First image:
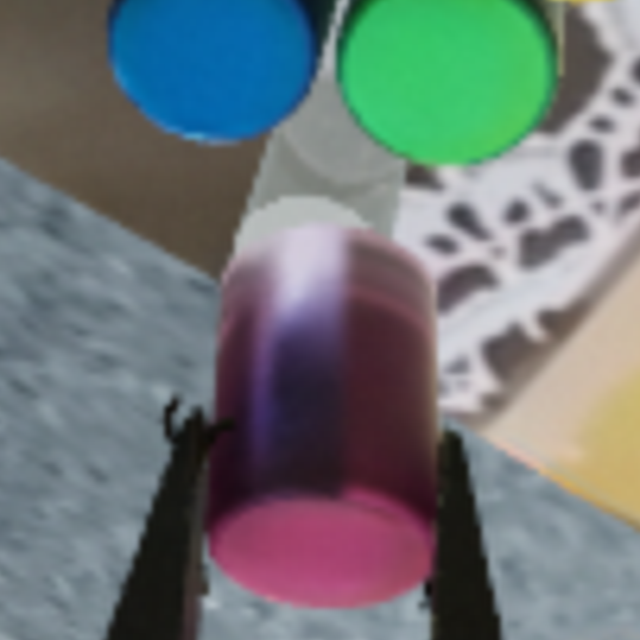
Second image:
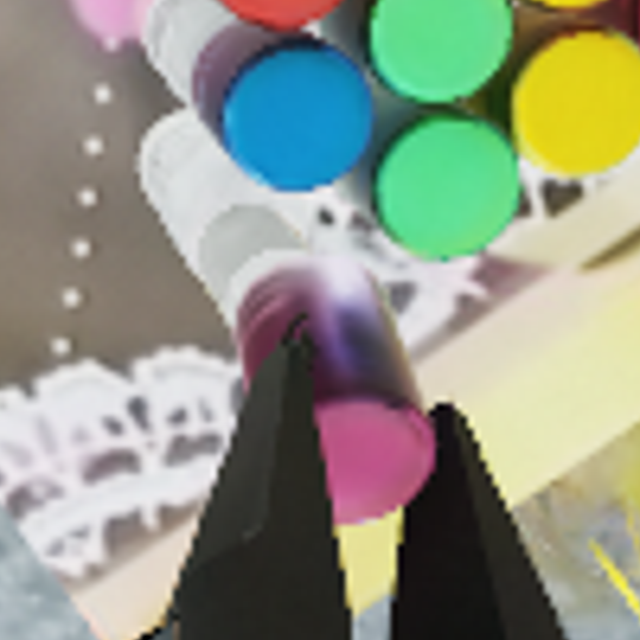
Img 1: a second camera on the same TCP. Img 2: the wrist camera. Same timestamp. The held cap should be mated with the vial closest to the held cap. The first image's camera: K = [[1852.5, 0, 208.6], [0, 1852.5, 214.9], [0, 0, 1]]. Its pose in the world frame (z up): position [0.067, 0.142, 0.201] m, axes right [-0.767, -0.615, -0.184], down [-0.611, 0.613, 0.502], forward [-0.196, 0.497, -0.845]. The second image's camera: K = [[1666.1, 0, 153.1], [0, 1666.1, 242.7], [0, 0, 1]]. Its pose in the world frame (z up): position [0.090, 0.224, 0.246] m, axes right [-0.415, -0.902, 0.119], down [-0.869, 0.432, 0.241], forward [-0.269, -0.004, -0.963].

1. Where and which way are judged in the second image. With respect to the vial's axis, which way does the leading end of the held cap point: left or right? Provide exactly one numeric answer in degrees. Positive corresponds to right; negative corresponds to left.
2

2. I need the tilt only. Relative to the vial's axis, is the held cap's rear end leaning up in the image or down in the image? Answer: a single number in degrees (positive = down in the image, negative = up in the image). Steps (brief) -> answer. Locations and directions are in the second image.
Leading end at [311, 319]
20 mm back along its center line: [344, 440]
If it were straight, that would be at [356, 379]
The difference has a component of 64.9 px down in the image
At about 9.9 px/mm, that's 64.9 / 9.9 = 6.6 mm
Its rear end leans asin(6.6 / 20) = 19° that way, so its leading end points up in the image
So: 19

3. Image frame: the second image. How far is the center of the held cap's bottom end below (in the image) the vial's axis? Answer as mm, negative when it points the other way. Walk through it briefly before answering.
Leading end at [311, 319], vial at [282, 302]
Gap along the axis ≈ 5.2 mm
Pushed straight on, it lands at [301, 305]
Its miss has a component of 4.3 px down in the image
Scale that way ≈ 8.8 px/mm
Offset = 4.3 / 8.8 = 0.5 mm
So: 0.5
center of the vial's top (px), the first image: [309, 262]
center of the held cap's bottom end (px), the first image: [327, 294]
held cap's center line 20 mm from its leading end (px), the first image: [323, 512]
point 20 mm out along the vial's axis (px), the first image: [271, 408]
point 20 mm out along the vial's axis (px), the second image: [322, 358]
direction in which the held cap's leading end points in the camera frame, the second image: [-0.08, -0.55, 0.83]
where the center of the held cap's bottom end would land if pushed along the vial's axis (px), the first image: [336, 259]

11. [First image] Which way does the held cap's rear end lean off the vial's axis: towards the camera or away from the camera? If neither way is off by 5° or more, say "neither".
away
